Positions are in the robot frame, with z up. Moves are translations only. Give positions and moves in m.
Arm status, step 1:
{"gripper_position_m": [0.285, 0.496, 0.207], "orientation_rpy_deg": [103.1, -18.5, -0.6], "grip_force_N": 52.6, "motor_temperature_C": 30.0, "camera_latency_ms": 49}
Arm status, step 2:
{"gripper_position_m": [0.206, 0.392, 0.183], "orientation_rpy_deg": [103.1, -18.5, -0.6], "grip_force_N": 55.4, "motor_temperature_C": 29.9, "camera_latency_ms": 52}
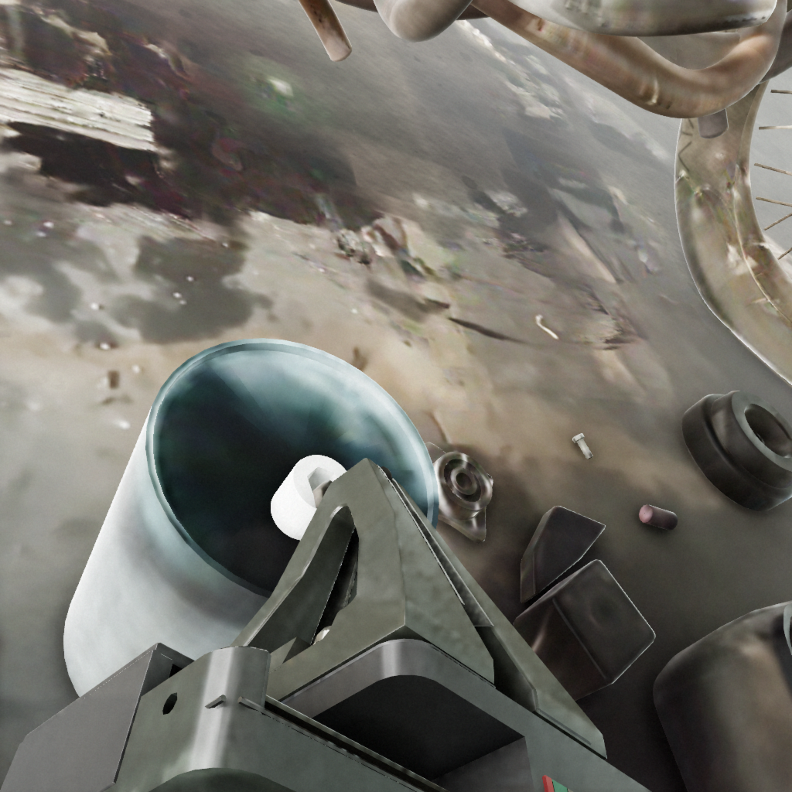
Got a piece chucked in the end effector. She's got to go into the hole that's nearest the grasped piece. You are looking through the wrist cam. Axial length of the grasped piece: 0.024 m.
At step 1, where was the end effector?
[0.285, 0.496, 0.207]
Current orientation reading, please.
[103.1, -18.5, -0.6]
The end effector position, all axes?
[0.206, 0.392, 0.183]
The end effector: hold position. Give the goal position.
[0.206, 0.392, 0.183]
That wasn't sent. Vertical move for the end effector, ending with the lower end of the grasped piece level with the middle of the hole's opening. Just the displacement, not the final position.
[0.000, 0.000, -0.003]
